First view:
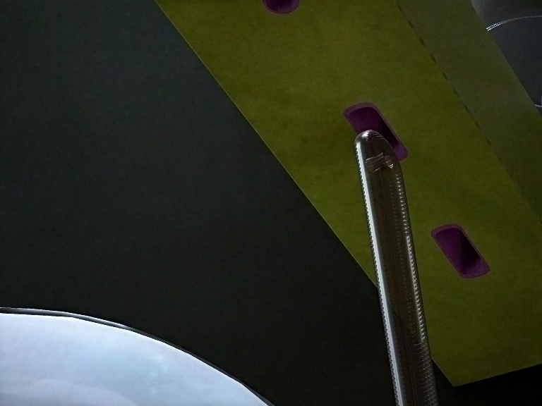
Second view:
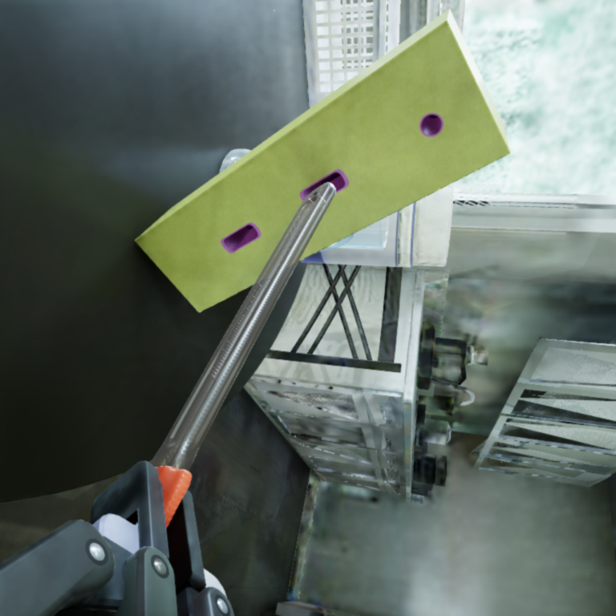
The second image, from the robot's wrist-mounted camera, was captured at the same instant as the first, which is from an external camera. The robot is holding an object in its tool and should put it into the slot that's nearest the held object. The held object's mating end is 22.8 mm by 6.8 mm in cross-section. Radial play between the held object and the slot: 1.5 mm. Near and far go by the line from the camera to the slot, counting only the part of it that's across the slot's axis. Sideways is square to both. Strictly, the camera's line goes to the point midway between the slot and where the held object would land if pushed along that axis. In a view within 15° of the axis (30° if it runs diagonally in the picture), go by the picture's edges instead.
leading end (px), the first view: [374, 137]
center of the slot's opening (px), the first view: [376, 133]
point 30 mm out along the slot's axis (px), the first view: [373, 201]
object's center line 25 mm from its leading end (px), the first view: [384, 199]
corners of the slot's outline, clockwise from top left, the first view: [345, 113], [372, 104], [407, 153], [380, 162]
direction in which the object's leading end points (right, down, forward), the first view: [-0.09, -0.81, 0.58]
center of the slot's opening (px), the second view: [323, 188]
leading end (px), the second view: [323, 189]
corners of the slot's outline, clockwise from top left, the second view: [301, 192], [337, 170], [347, 185], [310, 206]
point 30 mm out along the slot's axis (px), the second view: [310, 211]
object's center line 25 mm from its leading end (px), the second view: [308, 214]
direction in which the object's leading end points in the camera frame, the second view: [0.33, -0.69, 0.64]
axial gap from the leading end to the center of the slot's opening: 2.1 mm
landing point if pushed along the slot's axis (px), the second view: [324, 188]
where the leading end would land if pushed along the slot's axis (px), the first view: [375, 133]
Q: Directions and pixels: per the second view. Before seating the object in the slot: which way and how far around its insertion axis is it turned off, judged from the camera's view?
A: counterclockwise 4.5°
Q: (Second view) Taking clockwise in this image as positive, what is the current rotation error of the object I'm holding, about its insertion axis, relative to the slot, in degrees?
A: -4.5°
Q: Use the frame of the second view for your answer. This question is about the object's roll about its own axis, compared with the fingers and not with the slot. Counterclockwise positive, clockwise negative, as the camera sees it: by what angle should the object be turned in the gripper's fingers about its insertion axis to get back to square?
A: -8.2°
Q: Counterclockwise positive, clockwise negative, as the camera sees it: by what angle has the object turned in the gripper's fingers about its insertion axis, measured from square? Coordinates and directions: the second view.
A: 8.2°
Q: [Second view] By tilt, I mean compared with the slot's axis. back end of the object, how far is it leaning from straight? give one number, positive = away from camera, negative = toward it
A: +10.7°
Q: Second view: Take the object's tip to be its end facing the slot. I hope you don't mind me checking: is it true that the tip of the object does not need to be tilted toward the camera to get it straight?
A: Yes
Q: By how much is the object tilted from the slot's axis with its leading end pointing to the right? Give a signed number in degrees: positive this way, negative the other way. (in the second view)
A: 0.0
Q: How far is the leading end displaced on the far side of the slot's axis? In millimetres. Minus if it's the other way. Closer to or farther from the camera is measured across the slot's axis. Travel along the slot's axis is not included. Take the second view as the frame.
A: -0.5
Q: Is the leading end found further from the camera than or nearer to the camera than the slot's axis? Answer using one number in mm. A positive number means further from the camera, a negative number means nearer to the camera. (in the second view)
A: -0.5
